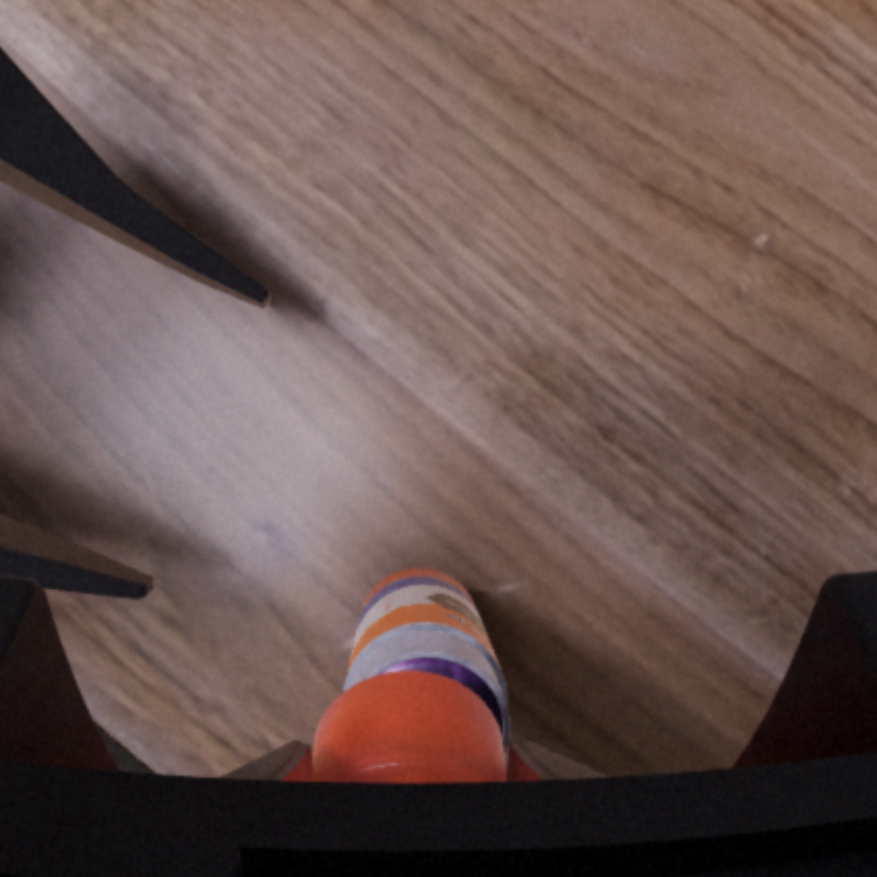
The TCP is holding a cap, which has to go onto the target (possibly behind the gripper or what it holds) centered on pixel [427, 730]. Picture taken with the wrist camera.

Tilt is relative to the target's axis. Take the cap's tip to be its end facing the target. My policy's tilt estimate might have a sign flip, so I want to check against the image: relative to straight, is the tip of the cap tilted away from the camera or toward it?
The tip is tilted toward the camera.

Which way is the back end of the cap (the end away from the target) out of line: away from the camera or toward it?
Away from the camera

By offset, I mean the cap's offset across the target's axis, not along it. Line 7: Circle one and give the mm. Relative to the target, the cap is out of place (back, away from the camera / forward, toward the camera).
Back, away from the camera, 2.0 mm

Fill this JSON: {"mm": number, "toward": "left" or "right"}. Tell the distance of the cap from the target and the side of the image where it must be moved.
{"mm": 2.9, "toward": "right"}
